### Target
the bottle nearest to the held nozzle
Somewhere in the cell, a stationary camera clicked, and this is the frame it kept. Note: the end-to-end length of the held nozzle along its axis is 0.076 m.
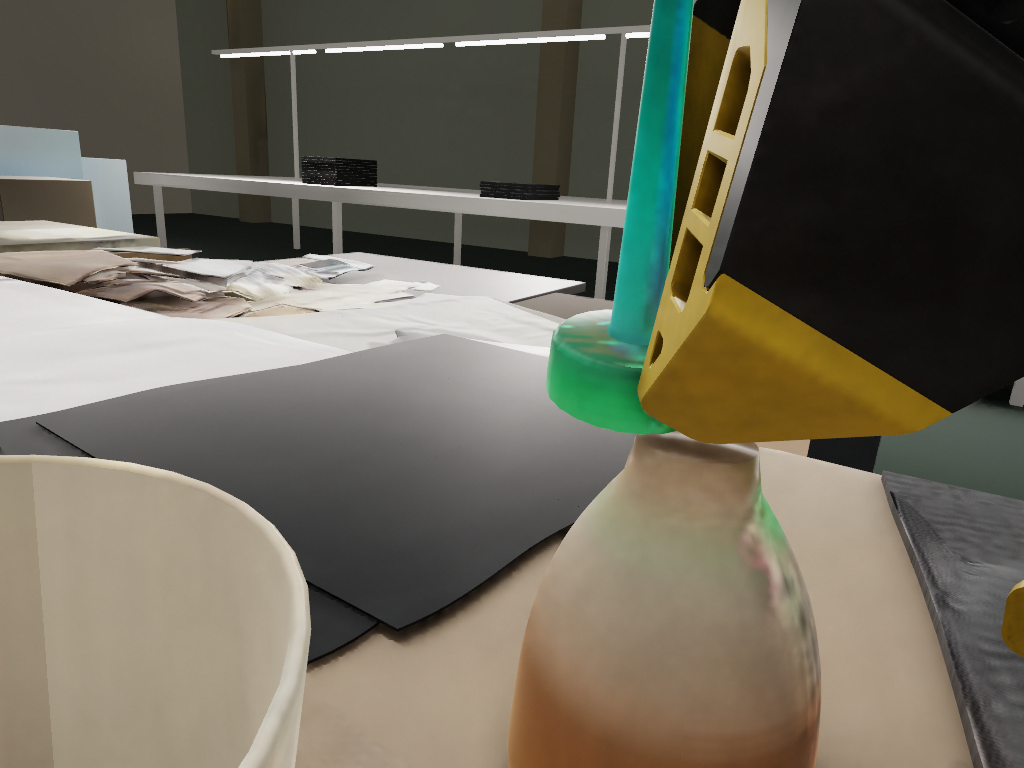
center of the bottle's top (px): (696,440)
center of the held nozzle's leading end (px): (626,395)
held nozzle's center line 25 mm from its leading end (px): (645,271)
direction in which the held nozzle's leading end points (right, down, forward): [-0.06, 0.89, 0.45]
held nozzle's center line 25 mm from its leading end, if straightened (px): (640,266)
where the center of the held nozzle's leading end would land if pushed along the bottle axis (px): (622,440)

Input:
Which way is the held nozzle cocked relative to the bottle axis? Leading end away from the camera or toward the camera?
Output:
away

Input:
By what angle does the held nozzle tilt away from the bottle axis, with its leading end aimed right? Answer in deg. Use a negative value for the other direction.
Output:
-2

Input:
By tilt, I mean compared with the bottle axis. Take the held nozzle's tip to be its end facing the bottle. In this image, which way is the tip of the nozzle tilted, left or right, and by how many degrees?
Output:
Left, 2 degrees

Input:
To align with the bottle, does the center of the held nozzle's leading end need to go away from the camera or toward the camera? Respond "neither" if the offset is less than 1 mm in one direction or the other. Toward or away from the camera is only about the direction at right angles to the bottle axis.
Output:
away

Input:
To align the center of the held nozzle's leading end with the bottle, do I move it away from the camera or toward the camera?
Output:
away
